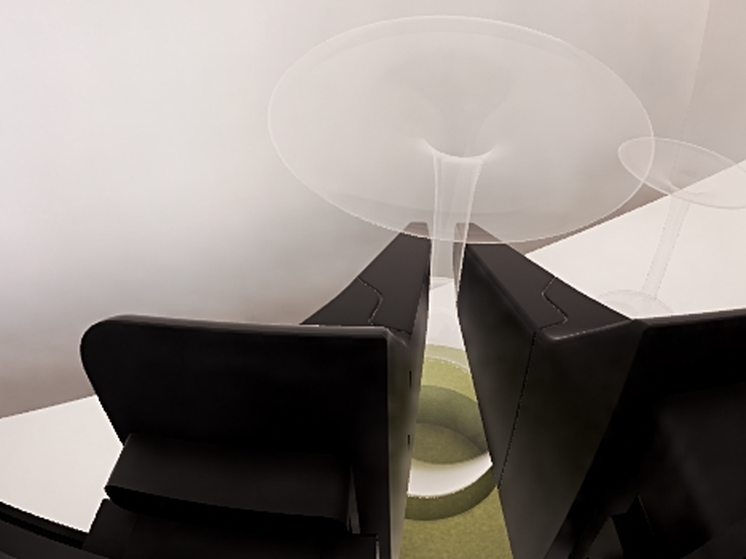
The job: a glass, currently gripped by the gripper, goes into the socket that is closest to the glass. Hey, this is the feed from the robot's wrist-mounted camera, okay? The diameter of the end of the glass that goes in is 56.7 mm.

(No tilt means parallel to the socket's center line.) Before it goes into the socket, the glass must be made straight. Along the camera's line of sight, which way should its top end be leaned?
Away from the camera
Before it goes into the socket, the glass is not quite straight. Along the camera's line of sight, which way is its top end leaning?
Toward the camera
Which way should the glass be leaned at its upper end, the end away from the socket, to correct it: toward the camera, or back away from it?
Back away from it
